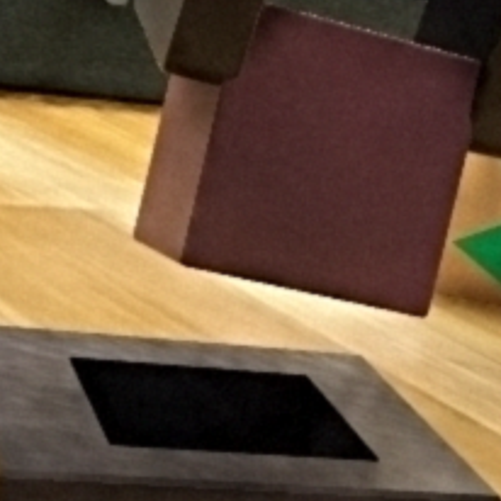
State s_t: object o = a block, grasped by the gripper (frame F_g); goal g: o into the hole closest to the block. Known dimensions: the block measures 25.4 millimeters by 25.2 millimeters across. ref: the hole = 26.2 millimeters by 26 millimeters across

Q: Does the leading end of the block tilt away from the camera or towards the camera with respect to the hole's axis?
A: Towards

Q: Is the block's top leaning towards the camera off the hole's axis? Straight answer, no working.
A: No

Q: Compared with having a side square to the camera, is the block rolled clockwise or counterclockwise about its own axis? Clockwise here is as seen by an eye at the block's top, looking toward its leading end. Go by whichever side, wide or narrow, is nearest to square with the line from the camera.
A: Counterclockwise

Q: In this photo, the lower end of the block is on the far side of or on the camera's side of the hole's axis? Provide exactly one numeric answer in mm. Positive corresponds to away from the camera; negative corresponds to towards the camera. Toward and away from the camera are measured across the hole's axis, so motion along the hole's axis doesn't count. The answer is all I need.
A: +6.5
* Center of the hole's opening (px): (217, 406)
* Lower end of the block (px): (273, 277)
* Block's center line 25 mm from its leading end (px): (330, 39)
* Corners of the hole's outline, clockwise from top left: (67, 356), (306, 375), (381, 461), (110, 445)
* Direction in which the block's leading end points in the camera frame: [-0.23, 0.97, 0.02]
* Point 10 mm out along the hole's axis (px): (233, 311)
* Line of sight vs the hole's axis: 72°
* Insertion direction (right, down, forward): [-0.18, 0.96, 0.20]
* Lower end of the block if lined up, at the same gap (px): (237, 287)
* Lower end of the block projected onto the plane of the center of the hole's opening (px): (253, 393)
